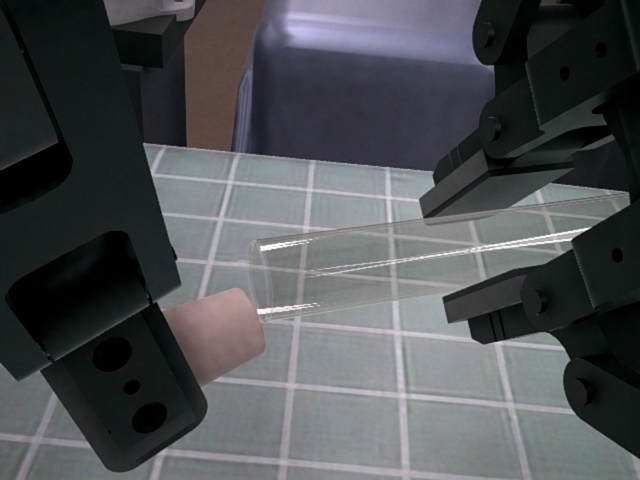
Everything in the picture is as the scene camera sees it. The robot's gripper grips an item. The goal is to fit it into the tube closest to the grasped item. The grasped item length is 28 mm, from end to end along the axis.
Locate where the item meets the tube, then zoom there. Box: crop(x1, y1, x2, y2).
crop(100, 180, 380, 460)
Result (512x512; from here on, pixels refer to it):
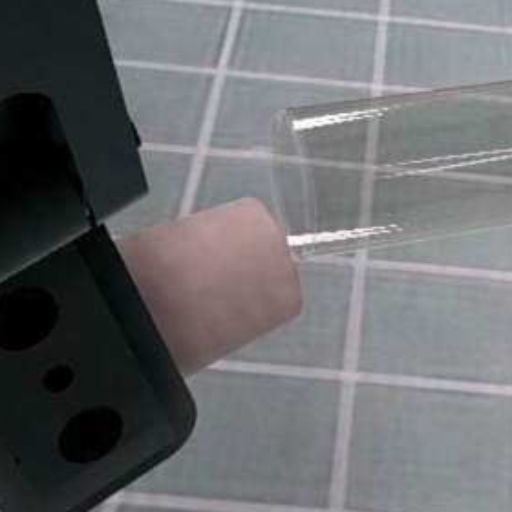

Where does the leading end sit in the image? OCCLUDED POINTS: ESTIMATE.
(276, 255)

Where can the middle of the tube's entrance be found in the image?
(286, 185)

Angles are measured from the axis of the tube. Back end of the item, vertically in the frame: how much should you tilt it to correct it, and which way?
13.7°, up

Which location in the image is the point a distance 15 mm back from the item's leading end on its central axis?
(158, 305)

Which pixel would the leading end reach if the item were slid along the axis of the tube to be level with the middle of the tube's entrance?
(306, 250)

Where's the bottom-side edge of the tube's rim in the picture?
(296, 253)

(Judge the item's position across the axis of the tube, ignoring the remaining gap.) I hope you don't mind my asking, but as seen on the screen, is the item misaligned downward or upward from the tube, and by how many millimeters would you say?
Downward, 8.2 mm

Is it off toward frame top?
No

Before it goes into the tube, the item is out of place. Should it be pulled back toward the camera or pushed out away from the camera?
Pushed out

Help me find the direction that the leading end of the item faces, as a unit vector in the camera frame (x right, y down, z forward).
[0.87, -0.35, 0.35]

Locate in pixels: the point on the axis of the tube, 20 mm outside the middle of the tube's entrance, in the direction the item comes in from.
(124, 209)

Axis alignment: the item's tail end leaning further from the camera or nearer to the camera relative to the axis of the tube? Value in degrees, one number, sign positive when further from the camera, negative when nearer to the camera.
-1.9

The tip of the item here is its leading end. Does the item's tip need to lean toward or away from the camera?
It needs to lean toward the camera.

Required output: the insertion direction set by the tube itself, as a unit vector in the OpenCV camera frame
[0.94, -0.12, 0.31]

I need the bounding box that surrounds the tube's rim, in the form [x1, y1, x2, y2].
[269, 119, 304, 251]

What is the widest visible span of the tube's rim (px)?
134 px

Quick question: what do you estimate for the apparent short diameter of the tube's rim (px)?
30 px

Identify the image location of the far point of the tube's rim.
(271, 189)
